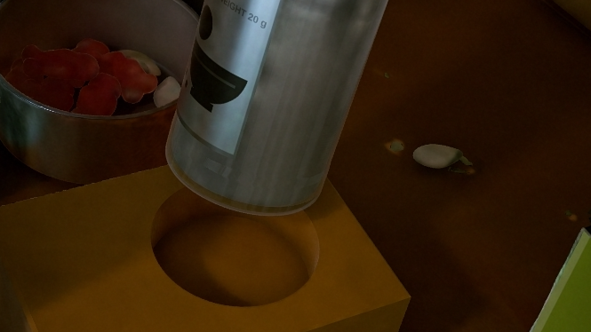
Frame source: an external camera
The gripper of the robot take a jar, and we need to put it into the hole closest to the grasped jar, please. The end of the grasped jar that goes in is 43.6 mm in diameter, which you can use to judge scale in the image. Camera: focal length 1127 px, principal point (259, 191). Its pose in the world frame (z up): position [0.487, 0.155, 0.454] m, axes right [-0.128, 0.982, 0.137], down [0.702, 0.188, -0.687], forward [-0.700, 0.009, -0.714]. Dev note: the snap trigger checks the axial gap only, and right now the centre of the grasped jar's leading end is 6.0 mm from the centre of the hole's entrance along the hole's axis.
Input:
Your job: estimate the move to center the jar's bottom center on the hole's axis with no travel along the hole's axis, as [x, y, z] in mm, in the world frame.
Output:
[18.7, 1.7, 0.0]
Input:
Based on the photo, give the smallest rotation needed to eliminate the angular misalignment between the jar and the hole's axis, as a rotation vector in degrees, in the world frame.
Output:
[6, 15, 0]
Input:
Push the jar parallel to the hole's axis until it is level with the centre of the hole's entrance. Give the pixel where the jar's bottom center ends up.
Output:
(239, 188)
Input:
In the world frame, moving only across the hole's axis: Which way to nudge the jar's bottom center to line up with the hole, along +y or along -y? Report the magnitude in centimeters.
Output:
+y, 0.17 cm
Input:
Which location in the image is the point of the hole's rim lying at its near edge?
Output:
(223, 305)
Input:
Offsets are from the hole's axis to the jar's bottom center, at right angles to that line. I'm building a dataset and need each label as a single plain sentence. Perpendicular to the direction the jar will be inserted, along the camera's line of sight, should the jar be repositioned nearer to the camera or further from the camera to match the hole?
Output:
It should be repositioned nearer to the camera.
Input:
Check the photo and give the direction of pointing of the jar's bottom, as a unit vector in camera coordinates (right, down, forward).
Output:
[-0.27, 0.82, 0.50]
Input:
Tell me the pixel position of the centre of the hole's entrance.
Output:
(235, 239)
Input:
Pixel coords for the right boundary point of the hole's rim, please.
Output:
(319, 254)
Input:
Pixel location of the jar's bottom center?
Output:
(242, 172)
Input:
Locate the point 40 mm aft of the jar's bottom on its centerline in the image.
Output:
(282, 41)
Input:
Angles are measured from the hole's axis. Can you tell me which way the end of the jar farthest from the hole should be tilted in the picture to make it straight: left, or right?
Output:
Left
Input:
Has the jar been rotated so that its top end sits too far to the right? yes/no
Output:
yes
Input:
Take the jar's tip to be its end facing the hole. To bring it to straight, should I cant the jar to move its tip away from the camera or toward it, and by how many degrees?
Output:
Tip away from the camera, 15°
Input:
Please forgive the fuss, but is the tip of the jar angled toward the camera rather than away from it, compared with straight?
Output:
Yes
